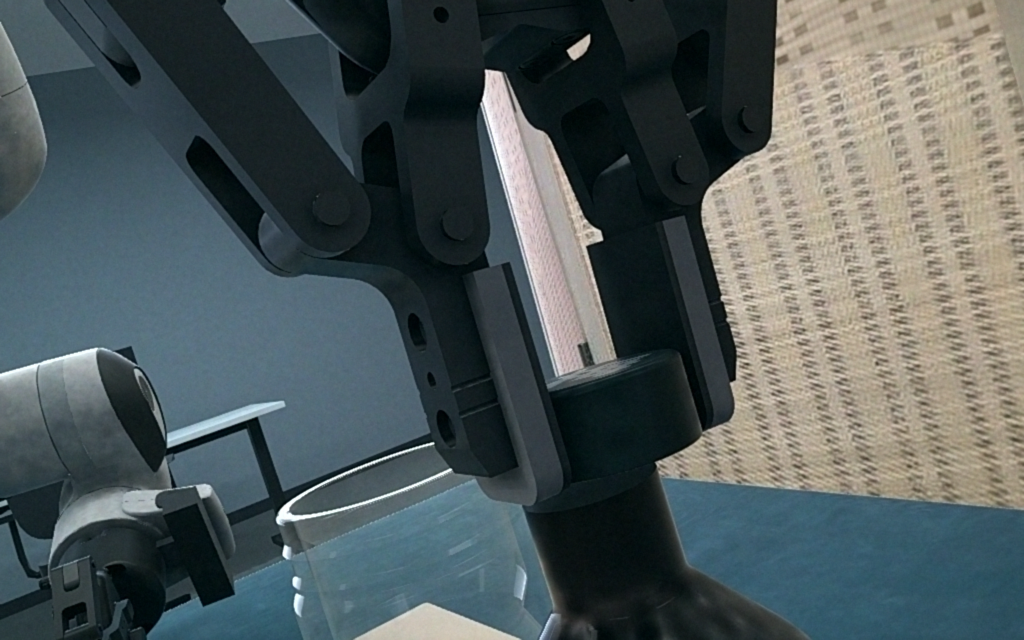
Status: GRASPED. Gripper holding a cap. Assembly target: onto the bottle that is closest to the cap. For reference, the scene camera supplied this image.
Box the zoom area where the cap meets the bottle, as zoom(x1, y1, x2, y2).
zoom(450, 300, 770, 620)
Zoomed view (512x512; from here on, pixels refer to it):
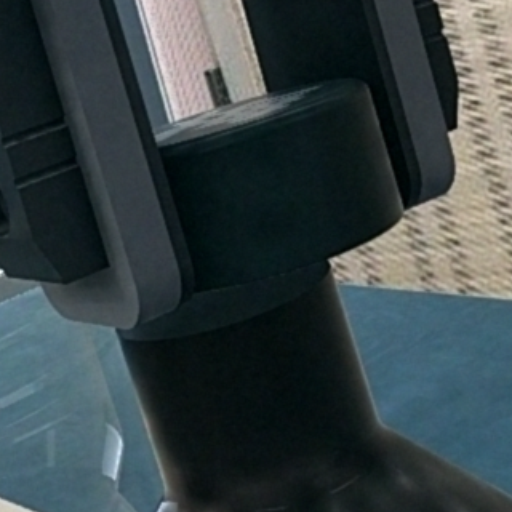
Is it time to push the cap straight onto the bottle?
Not yet. Tilt the cap's top 2° towards the camera, pivoting on its bottom. Shift the cap 6.3 mm left and 1.0 mm towards the camera. Then guide it straight on.
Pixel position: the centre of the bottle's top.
(221, 295)
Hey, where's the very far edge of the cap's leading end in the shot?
(259, 227)
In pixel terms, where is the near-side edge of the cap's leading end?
(280, 275)
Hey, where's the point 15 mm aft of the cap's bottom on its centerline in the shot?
(229, 115)
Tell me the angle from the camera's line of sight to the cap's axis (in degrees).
79°
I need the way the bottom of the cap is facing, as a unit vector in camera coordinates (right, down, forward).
[0.29, 0.96, 0.01]
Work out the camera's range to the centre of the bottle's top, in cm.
15.5 cm
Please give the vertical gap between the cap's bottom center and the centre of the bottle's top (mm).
3.1 mm
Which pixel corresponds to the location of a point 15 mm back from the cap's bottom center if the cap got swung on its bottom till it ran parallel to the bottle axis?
(226, 116)
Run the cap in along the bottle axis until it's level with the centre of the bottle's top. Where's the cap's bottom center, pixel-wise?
(277, 276)
